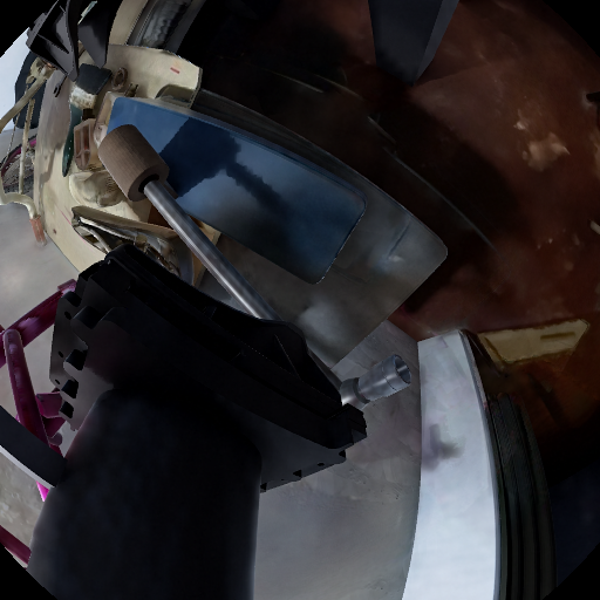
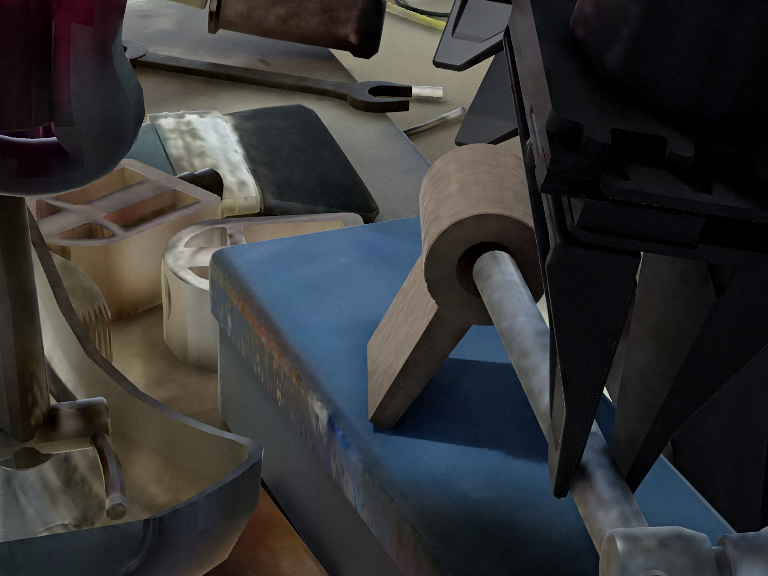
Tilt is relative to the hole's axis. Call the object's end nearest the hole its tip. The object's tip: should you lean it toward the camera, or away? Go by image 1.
toward
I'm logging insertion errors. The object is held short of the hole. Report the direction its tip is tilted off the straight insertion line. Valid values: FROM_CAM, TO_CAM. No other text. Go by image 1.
FROM_CAM
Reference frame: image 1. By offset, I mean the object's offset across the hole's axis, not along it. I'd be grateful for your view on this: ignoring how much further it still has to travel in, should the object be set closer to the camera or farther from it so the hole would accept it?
farther
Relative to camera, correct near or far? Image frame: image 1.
Far
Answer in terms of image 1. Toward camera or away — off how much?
2.8 mm toward the camera.
